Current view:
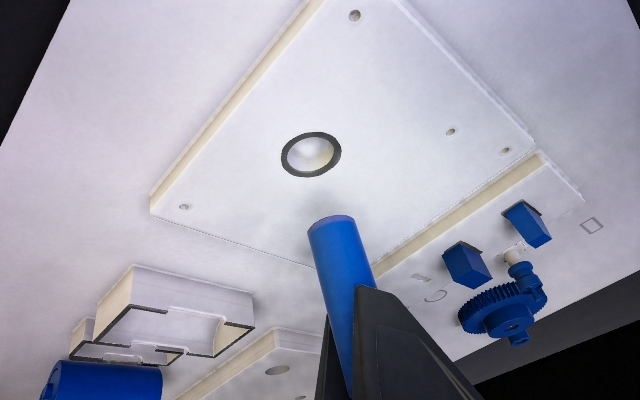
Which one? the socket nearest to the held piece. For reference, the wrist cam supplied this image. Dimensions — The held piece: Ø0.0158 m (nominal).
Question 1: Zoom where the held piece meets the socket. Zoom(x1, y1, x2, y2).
zoom(180, 120, 420, 360)
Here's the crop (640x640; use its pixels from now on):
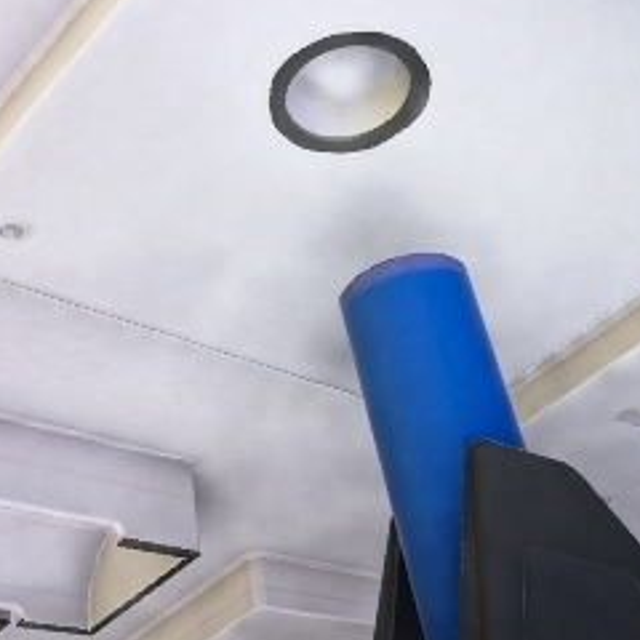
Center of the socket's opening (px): [349, 95]
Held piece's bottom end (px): [402, 285]
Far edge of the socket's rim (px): [361, 138]
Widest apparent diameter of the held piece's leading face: 132 px
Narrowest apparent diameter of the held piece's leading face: 60 px
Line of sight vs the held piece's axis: 63.3°
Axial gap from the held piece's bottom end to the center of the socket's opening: 30 mm
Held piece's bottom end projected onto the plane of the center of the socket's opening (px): [356, 114]
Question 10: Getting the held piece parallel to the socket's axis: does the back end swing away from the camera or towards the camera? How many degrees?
Towards, 9.2°
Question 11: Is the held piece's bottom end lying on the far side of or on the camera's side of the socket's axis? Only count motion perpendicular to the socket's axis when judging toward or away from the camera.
Far side
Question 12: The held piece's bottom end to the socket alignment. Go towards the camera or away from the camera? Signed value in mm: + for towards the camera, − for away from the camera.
+4
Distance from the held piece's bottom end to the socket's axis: 4 mm
